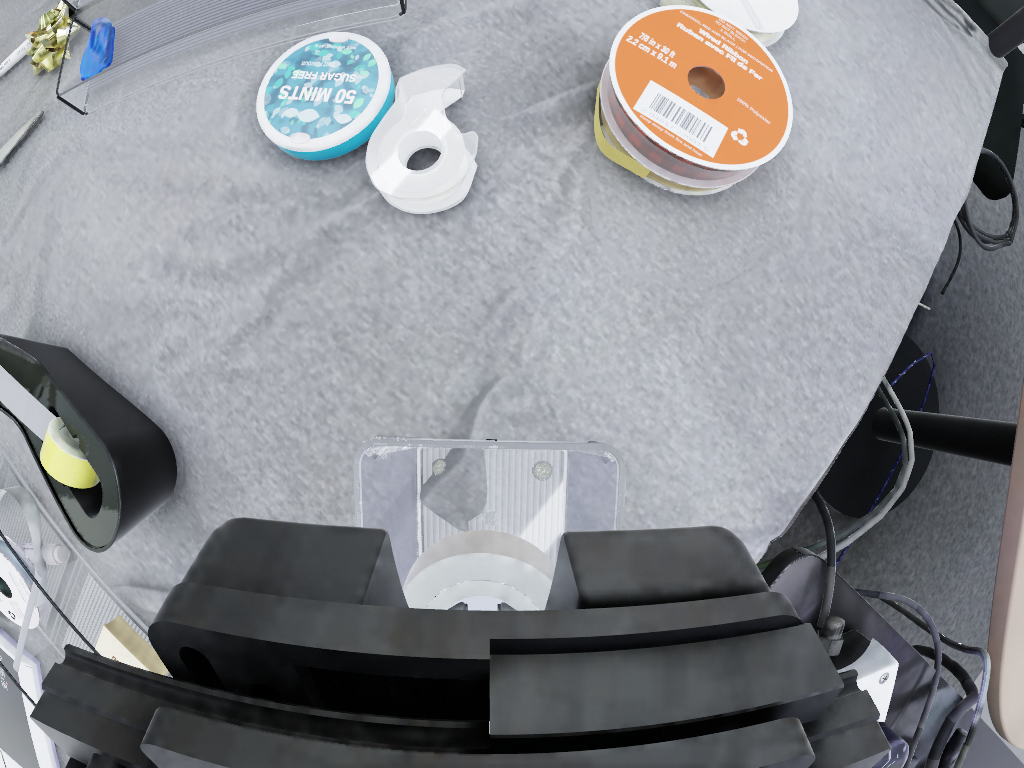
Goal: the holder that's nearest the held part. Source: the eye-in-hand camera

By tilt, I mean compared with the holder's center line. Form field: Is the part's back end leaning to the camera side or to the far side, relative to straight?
The back end leans 4.0° to the far side.
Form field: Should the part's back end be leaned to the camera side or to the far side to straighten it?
The back end should be leaned 4.0° to the camera side.
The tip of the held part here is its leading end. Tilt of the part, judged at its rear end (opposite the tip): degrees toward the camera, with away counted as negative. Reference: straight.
-4.0°
